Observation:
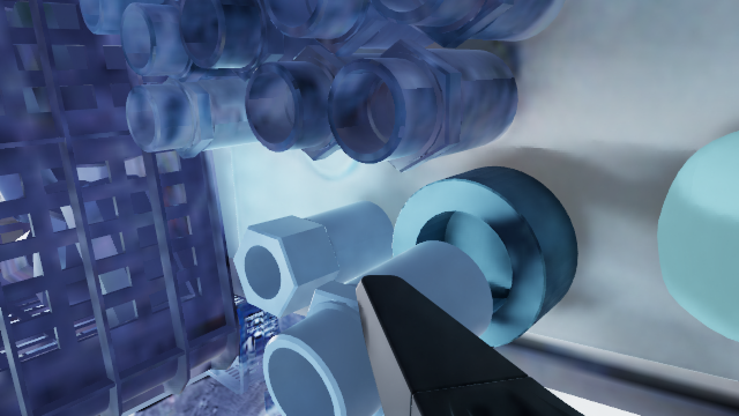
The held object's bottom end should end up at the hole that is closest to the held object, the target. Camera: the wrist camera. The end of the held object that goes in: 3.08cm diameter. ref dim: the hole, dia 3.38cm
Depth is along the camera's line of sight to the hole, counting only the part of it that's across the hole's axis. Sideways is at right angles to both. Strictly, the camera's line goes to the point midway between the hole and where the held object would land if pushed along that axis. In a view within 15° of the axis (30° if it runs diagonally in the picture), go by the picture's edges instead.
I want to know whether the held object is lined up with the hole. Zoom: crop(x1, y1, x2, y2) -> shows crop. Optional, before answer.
crop(160, 6, 570, 416)
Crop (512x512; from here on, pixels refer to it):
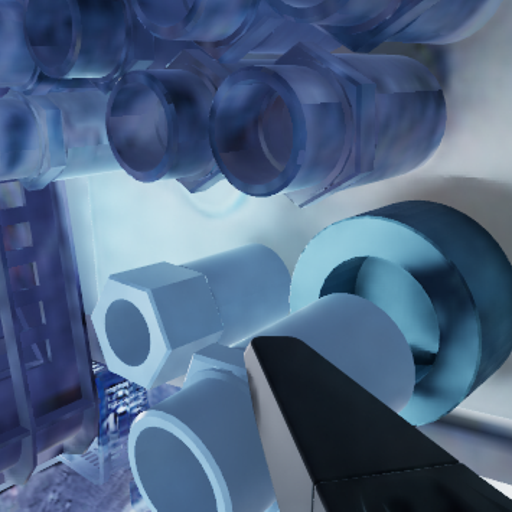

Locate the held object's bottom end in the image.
[356, 355]

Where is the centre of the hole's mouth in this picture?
[374, 323]

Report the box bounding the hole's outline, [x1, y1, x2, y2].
[317, 256, 439, 390]

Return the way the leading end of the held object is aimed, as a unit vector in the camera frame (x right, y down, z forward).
[0.65, -0.27, 0.70]

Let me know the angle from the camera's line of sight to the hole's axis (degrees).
36°

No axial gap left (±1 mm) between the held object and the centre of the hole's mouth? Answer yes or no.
no

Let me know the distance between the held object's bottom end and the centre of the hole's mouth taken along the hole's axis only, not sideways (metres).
0.012 m

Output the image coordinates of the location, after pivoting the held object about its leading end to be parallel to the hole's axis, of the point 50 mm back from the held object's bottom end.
[199, 450]

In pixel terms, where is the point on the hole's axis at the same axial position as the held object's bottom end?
[347, 339]

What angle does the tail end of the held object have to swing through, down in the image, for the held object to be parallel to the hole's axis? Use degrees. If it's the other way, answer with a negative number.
-3

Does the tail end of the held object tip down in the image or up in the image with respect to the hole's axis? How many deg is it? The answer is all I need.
down, 3°

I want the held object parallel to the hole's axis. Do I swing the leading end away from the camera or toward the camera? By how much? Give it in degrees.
away, 3°

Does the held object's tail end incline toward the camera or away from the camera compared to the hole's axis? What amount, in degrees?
away, 3°
